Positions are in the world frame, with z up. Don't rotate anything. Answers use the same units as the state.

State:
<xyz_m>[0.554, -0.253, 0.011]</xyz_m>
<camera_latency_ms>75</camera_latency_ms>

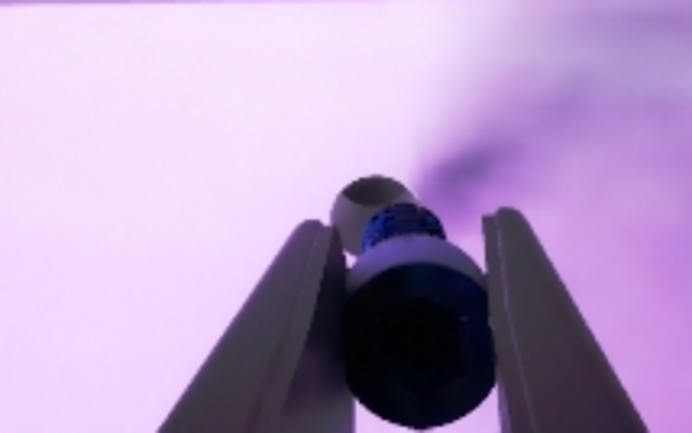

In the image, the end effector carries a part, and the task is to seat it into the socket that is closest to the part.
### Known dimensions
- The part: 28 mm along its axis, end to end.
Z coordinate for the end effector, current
0.011 m

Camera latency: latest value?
75 ms
